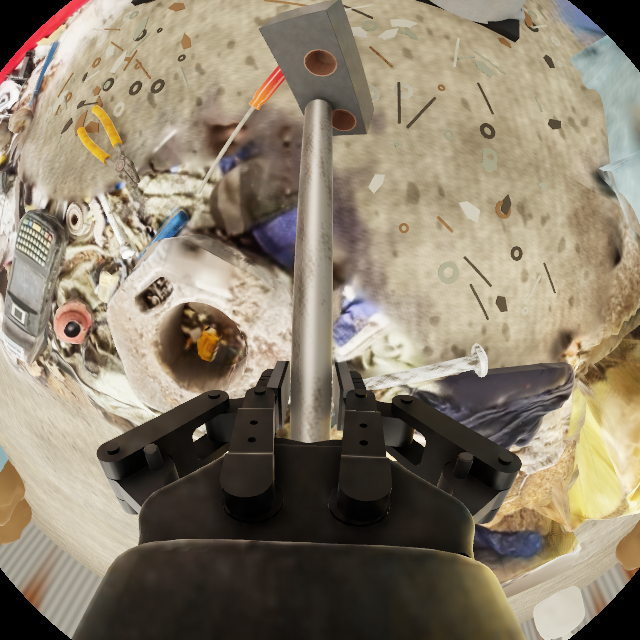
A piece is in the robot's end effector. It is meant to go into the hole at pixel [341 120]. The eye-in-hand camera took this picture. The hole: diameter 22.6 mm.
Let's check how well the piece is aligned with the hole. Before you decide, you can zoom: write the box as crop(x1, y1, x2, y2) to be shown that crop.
crop(260, 40, 400, 180)
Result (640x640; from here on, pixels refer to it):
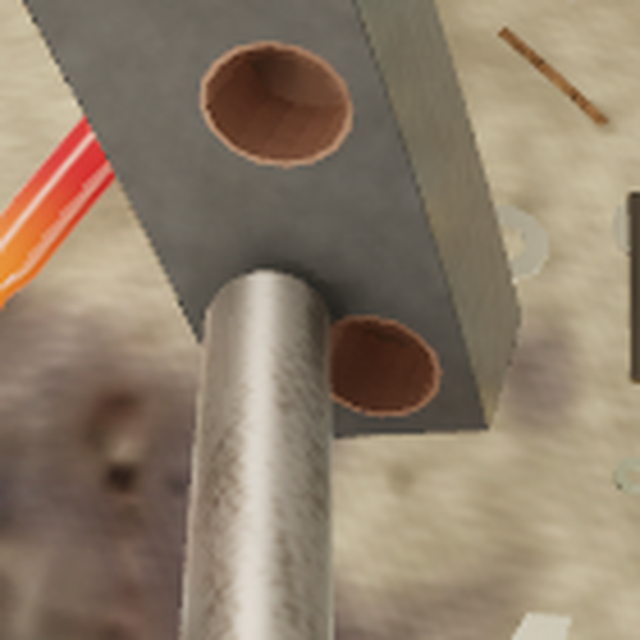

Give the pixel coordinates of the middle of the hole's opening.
[374, 367]

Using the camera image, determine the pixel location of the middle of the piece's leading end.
[267, 313]

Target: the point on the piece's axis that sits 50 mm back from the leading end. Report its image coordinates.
[261, 495]

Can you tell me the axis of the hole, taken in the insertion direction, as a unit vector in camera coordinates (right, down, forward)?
[0.26, -0.95, 0.19]

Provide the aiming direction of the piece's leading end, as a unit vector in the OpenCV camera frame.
[0.02, -0.99, 0.17]

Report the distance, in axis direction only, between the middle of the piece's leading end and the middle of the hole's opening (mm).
5.7 mm

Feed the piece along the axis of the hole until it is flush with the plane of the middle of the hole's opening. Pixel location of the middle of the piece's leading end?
[276, 297]

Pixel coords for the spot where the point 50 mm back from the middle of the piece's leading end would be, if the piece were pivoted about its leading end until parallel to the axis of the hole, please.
[184, 483]

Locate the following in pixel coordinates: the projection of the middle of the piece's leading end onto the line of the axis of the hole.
[368, 384]

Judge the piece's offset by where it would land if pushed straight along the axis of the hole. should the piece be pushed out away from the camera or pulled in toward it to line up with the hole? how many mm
pushed out away from the camera, 7.5 mm

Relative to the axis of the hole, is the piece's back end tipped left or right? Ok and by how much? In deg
Right, 14 deg

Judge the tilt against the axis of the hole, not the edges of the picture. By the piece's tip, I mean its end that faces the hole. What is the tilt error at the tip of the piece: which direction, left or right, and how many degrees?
Left, 14°

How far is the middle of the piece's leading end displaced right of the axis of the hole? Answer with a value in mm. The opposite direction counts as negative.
-21.8

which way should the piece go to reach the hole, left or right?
right

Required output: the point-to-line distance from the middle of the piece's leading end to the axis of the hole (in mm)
23.1 mm
